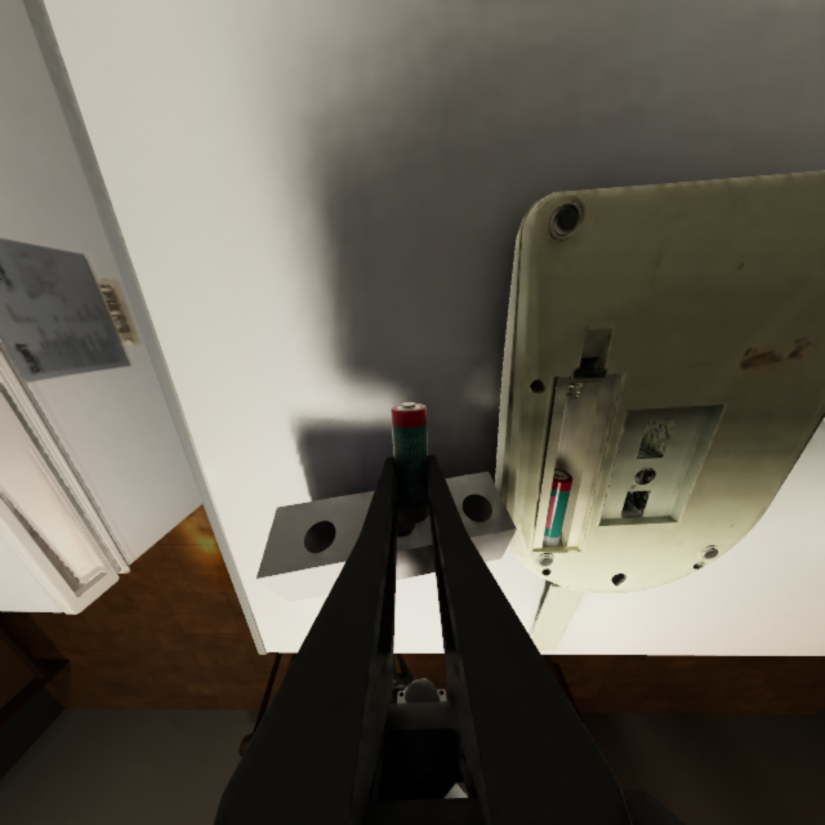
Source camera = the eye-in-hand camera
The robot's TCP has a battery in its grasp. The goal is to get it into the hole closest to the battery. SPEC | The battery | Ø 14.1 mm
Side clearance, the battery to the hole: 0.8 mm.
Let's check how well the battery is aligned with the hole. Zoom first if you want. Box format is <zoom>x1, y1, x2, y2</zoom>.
<zoom>290, 410, 520, 640</zoom>
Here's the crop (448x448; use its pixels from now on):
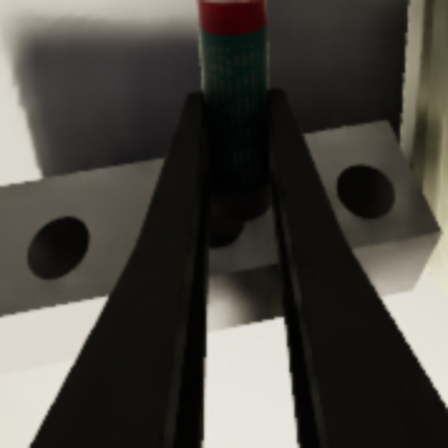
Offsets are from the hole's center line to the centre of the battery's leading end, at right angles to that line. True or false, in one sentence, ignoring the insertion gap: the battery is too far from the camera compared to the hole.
False, it is not too far from the camera.
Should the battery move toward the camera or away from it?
away
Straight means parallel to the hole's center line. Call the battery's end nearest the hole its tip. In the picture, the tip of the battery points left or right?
left
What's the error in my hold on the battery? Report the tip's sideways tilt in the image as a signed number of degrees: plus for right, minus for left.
-3.6°
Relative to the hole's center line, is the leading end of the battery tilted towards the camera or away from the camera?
Towards
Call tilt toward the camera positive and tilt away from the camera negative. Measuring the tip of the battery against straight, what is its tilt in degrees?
+24.1°
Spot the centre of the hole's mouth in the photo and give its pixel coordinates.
(216, 217)
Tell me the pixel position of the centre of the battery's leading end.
(241, 201)
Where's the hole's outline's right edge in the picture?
(245, 212)
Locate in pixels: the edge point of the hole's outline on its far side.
(213, 190)
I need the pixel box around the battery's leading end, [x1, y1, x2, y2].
[211, 181, 272, 223]
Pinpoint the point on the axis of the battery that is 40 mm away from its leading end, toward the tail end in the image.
(233, 37)
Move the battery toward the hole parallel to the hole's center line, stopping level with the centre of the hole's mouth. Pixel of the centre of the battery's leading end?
(245, 240)
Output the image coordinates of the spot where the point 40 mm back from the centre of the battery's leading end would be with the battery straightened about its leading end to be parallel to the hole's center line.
(231, 89)
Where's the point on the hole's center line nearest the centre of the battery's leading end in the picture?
(209, 177)
